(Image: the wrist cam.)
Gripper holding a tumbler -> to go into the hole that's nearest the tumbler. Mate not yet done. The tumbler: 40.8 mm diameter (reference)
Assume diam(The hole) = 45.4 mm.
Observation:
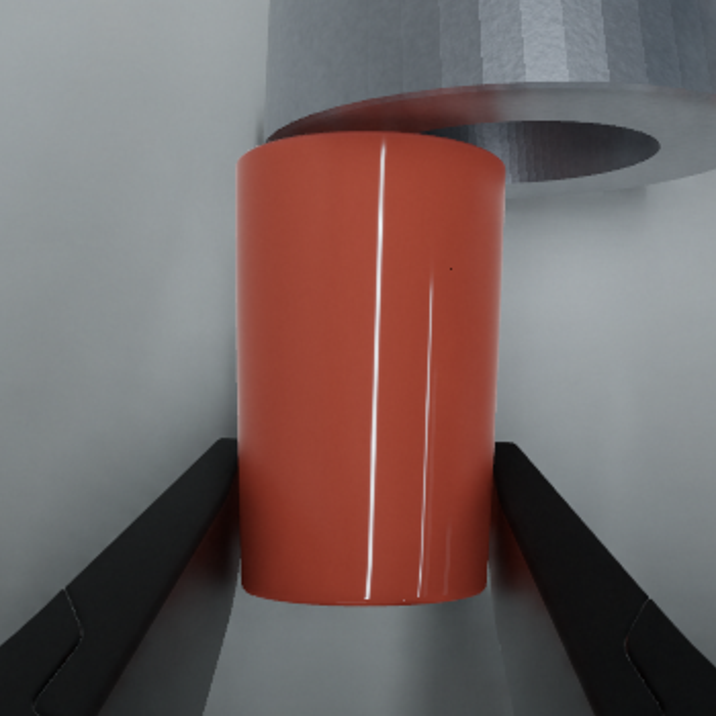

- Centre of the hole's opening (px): (512,156)
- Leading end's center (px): (370,170)
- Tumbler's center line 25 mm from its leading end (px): (368,347)
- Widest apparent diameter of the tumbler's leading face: 268 px
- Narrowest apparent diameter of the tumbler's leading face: 72 px
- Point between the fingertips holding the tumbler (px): (372,459)
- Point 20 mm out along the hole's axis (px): (521,290)
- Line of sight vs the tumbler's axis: 75 deg
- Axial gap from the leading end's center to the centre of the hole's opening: 2.7 mm
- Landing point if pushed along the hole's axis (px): (370,152)
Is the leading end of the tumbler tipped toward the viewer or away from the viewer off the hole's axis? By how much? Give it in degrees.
4 deg away
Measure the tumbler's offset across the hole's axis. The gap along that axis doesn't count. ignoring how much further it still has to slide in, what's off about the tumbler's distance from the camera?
it's too close
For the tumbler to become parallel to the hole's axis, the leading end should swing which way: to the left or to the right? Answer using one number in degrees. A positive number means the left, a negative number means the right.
+1
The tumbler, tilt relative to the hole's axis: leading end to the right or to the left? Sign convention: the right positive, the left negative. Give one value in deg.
+1
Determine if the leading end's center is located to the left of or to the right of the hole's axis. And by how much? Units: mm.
22.0 mm left
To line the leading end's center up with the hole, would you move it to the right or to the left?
Right
